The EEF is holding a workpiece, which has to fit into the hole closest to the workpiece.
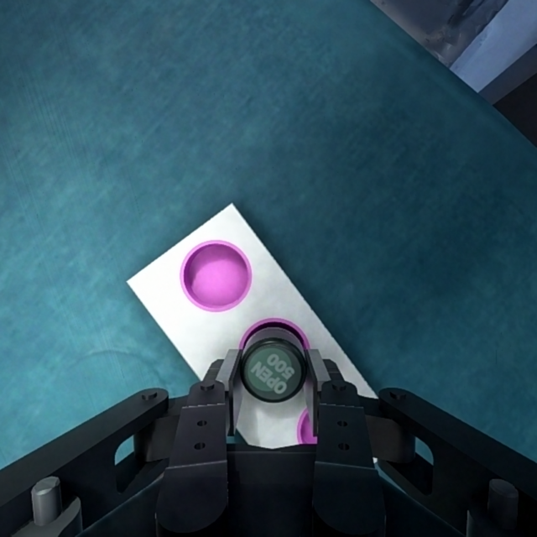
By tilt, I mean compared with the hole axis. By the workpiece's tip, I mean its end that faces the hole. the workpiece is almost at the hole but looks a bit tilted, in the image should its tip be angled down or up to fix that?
its tip should be angled down.
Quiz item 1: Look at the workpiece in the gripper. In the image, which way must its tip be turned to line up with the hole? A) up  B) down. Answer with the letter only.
B
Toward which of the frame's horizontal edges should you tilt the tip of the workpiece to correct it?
Toward the bottom edge
